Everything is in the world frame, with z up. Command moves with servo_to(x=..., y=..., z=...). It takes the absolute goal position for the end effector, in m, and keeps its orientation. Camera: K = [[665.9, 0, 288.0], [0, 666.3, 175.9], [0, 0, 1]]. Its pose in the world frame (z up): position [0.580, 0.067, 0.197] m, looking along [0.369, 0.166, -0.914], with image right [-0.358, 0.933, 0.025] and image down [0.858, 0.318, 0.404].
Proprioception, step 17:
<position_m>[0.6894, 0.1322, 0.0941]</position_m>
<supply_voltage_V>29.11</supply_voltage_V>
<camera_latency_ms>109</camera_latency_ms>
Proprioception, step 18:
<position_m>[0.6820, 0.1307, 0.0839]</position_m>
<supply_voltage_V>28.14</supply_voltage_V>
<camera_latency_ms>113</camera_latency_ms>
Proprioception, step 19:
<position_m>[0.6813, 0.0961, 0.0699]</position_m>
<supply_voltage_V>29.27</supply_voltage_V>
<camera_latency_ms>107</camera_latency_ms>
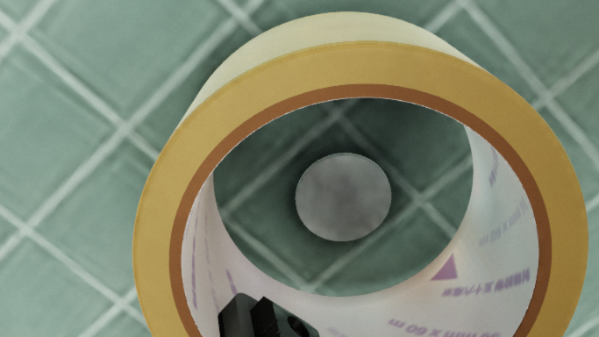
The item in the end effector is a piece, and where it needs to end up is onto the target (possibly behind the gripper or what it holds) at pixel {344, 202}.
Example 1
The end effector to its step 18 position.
servo_to(x=0.6820, y=0.1307, z=0.0839)
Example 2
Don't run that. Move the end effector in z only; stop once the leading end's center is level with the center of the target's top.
servo_to(x=0.6813, y=0.0961, z=0.0651)
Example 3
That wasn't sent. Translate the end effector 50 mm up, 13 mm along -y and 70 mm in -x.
servo_to(x=0.6113, y=0.0831, z=0.1199)
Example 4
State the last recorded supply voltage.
29.27 V
